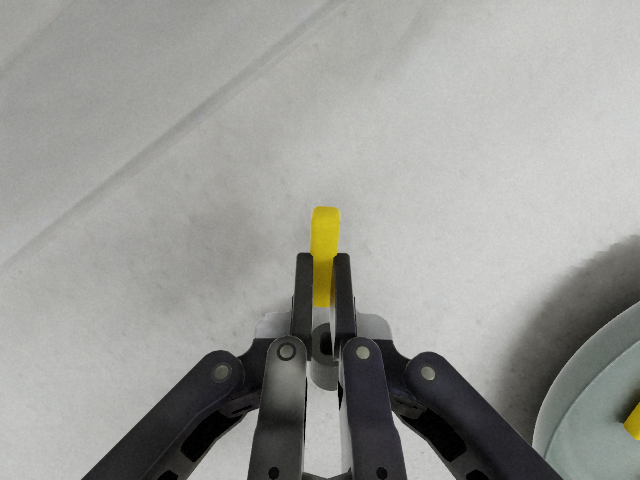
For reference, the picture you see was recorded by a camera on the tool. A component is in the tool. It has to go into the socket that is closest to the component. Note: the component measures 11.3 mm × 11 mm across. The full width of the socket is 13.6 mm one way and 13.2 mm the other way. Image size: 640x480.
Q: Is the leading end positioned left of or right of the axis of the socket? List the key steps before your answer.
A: Leading end at (321, 300), socket at (332, 343)
Gap along the axis ≈ 28.6 mm
Pushed straight in, it lands at (320, 333)
Its miss has a component of 12.8 px left
Scale that way ≈ 1.87 px/mm
Offset = 12.8 / 1.87 = 6.8 mm
=> Left

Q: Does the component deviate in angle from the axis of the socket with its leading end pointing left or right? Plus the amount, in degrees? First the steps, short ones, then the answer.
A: Leading end at (321, 300)
50 mm back along its center line: (325, 217)
If it were straight, that would be at (322, 216)
The difference has a component of 3.0 px right
At about 2.67 px/mm, that's 3.0 / 2.67 = 1.1 mm
Its rear end leans asin(1.1 / 50) = 1° that way, so its leading end points left
=> Left, 1 degree

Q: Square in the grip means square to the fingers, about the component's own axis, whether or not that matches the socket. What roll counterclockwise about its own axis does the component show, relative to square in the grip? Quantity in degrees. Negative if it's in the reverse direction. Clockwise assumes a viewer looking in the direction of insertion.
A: -4

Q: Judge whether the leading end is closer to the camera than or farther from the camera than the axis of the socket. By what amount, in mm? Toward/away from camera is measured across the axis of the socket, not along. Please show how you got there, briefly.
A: Leading end at (321, 300), socket at (332, 343)
Gap along the axis ≈ 28.6 mm
Pushed straight in, it lands at (320, 333)
Its miss has a component of 9.2 px farther from the camera
Scale that way ≈ 1.67 px/mm
Offset = 9.2 / 1.67 = 5.5 mm
=> Farther, 5.5 mm

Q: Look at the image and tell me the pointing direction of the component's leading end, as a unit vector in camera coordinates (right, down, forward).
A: [-0.03, 0.74, 0.67]
